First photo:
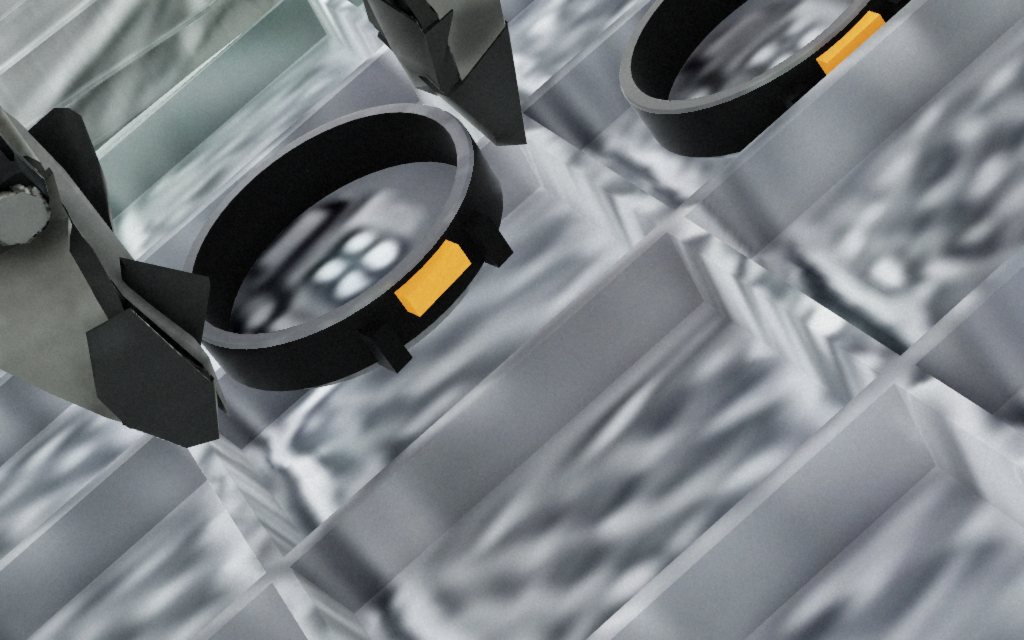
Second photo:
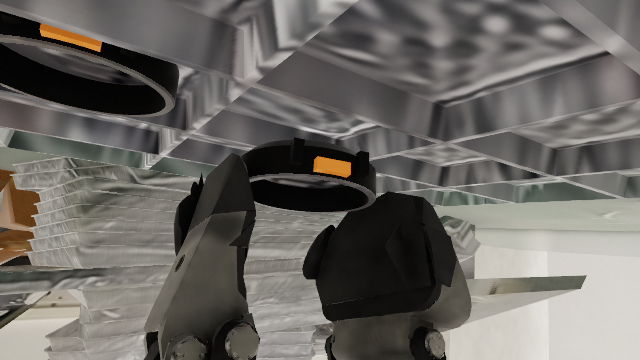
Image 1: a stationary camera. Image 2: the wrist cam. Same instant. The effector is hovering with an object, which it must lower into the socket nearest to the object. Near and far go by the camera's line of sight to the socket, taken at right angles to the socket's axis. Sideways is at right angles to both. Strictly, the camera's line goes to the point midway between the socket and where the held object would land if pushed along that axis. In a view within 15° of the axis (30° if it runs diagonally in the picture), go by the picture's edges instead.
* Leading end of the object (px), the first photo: (365, 278)
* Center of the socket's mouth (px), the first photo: (405, 323)
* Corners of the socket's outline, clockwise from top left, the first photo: (185, 408), (508, 125), (659, 225), (283, 559)
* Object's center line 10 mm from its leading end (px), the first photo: (329, 229)
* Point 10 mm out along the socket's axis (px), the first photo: (364, 275)
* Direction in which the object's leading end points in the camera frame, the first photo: [0.46, 0.67, 0.58]
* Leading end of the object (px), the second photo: (307, 164)
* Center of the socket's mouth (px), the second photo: (310, 137)
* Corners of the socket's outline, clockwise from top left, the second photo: (193, 132), (250, 85), (437, 142), (341, 164)
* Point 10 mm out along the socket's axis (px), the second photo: (307, 165)
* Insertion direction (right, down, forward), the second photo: [0.08, -0.98, 0.17]
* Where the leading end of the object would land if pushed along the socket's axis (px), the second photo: (310, 137)
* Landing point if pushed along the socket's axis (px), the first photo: (404, 323)
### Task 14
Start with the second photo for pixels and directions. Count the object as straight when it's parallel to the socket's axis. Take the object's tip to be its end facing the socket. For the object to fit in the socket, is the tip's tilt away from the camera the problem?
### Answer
Yes
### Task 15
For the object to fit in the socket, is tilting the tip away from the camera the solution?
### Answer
No
